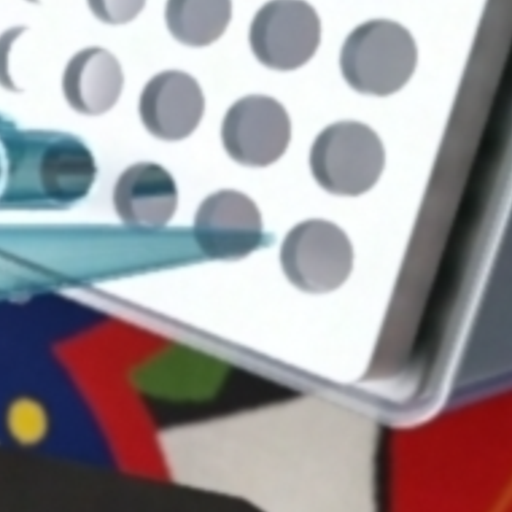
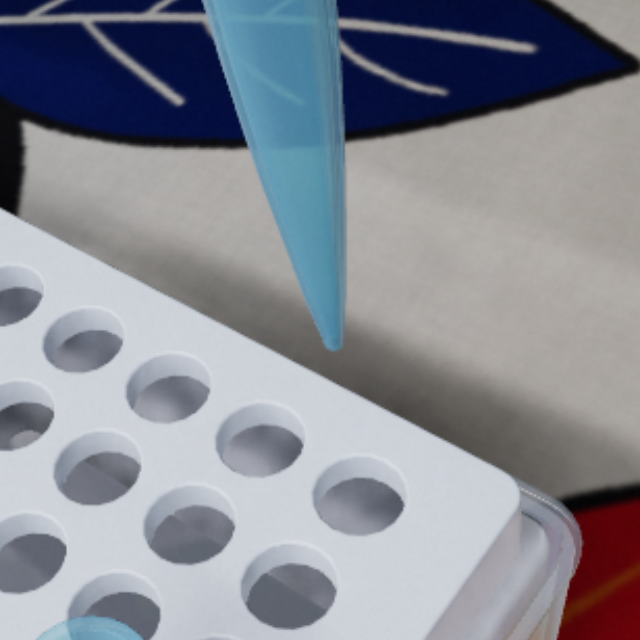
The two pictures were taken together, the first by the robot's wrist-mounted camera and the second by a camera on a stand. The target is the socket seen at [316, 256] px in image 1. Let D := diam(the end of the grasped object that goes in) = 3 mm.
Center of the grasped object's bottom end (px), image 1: [271, 238]
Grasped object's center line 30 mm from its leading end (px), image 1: [47, 257]
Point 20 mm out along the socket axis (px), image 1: [226, 263]
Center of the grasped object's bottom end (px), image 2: [334, 342]
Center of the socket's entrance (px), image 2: [359, 493]
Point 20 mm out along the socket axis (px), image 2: [349, 355]
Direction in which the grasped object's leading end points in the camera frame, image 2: [0.19, 0.42, 0.89]
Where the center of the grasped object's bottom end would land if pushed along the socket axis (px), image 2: [344, 458]
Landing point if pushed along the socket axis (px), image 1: [345, 235]
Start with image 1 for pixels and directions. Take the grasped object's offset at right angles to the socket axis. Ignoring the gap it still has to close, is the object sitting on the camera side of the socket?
Yes
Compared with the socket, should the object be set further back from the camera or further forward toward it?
Further back
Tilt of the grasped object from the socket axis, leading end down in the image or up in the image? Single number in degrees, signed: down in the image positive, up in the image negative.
-1
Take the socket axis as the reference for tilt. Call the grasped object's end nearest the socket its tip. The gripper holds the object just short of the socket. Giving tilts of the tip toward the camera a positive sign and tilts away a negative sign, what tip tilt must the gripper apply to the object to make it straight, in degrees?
-12°
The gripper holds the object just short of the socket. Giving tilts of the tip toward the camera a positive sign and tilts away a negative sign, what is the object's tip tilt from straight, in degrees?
+12°
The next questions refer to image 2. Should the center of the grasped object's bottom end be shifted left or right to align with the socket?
Right
